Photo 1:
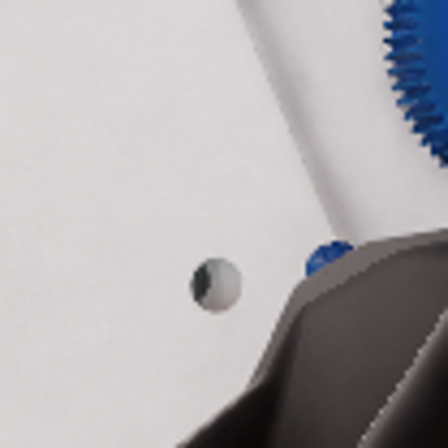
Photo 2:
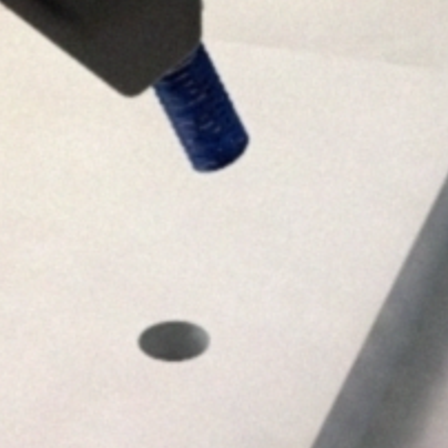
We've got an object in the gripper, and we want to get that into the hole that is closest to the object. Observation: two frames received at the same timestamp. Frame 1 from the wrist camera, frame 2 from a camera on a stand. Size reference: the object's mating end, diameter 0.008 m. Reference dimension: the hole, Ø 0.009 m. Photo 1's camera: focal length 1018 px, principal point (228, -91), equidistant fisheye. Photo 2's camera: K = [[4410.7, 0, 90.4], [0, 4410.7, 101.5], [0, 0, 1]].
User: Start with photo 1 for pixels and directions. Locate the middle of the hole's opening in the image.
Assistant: (217, 285)
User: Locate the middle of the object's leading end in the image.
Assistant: (333, 267)
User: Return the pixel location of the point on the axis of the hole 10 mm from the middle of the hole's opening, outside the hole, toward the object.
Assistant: (244, 289)
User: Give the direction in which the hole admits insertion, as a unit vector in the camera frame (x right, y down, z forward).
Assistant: [-0.41, 0.27, 0.87]
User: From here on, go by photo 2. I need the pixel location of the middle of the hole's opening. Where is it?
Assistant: (174, 340)
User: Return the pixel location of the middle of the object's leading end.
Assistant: (221, 153)
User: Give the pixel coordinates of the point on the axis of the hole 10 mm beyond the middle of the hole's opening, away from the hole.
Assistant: (172, 275)
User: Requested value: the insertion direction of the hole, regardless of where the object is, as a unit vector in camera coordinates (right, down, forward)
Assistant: [0.04, 0.86, 0.52]
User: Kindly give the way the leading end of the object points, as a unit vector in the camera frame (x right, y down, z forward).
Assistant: [0.40, 0.78, 0.48]
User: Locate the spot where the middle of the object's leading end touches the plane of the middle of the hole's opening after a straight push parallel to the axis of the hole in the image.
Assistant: (226, 341)
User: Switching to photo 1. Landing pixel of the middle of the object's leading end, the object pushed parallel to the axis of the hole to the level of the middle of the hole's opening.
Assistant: (246, 260)
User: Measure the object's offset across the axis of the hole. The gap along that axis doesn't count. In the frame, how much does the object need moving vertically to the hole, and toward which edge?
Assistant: 5 mm, toward the bottom edge
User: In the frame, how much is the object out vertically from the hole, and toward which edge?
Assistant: 5 mm, toward the top edge
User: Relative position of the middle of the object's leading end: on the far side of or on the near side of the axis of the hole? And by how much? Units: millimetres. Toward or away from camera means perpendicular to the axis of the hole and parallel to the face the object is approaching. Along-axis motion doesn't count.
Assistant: 5 mm to the far side
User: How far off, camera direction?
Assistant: 5 mm too far from the camera.
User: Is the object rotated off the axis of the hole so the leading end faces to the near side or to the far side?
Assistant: far side
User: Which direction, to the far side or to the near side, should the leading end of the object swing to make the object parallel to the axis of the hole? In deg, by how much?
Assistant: 14° to the near side
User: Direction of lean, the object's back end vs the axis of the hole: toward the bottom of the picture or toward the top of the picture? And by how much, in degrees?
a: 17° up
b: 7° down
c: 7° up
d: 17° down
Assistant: d
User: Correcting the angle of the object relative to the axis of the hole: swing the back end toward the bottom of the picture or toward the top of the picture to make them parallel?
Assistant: up
